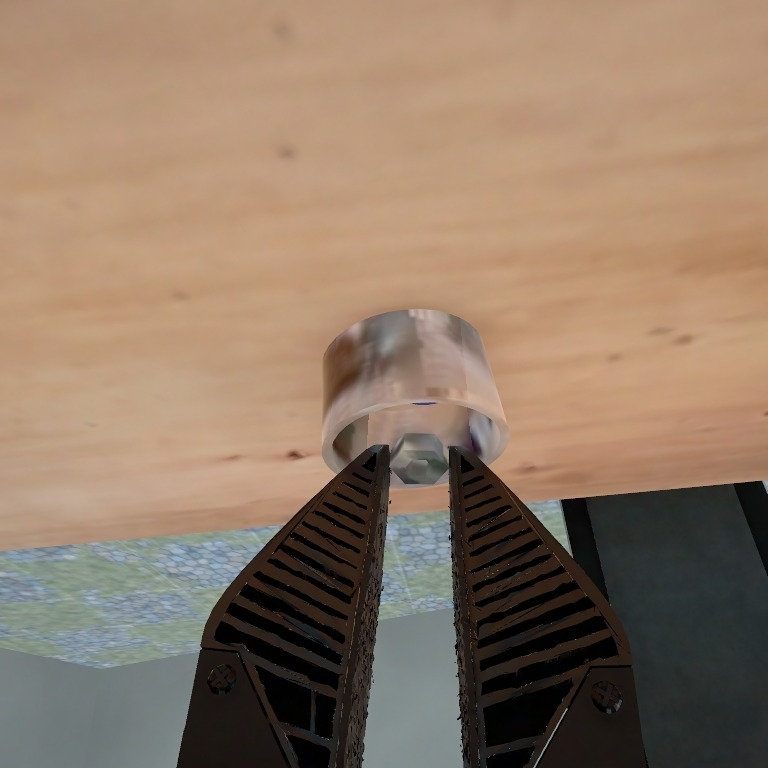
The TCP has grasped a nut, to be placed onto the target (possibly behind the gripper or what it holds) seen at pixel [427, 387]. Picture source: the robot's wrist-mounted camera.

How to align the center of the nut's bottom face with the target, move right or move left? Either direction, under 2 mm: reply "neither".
right
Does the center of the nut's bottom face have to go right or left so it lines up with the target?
right
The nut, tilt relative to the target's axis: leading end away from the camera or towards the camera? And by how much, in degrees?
away, 14°
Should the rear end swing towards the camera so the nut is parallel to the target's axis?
no
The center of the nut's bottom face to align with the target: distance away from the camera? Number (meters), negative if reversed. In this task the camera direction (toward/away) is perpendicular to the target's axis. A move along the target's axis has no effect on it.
0.001
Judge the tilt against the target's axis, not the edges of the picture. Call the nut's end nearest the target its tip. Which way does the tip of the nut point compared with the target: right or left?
Right
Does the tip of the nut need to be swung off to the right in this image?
No.
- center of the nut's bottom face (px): (419, 450)
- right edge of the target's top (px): (461, 384)
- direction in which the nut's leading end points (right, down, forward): [0.07, -0.67, 0.74]
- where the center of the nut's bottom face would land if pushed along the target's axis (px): (413, 387)
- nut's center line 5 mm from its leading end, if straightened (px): (421, 470)
